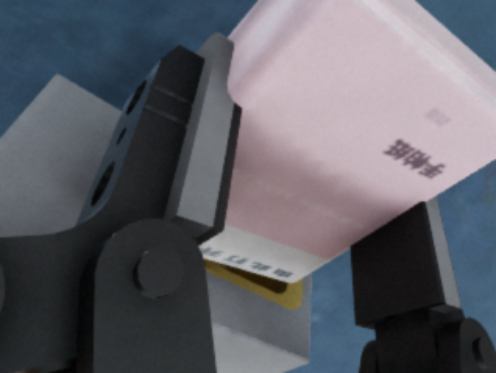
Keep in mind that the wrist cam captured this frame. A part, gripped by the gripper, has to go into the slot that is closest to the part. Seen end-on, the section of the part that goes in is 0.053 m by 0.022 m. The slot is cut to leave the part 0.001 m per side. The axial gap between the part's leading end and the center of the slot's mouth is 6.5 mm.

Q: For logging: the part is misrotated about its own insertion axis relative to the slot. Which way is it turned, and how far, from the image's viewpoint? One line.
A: counterclockwise 7 degrees
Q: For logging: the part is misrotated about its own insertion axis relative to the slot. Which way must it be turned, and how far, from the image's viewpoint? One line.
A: clockwise 7 degrees
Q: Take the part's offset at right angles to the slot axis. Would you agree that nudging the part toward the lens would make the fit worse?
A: Yes
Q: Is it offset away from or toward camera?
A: Toward
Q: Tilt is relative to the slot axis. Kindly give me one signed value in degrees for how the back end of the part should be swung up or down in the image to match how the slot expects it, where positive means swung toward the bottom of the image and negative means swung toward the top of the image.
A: +4°
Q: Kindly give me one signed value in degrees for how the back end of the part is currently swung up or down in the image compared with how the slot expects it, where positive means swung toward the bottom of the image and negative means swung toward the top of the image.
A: -4°
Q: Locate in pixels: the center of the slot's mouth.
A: [217, 221]
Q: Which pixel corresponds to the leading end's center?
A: [213, 225]
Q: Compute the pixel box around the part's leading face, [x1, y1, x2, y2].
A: [105, 159, 291, 286]
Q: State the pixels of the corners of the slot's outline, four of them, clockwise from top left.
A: [145, 142], [291, 226], [286, 298], [110, 215]
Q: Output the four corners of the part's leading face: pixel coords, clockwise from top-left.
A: [128, 159], [288, 220], [291, 286], [105, 233]
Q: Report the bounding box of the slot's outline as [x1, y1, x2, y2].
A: [110, 142, 291, 298]
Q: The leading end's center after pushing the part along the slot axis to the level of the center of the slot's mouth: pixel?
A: [199, 235]
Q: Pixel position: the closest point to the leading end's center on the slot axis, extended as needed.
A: [231, 212]
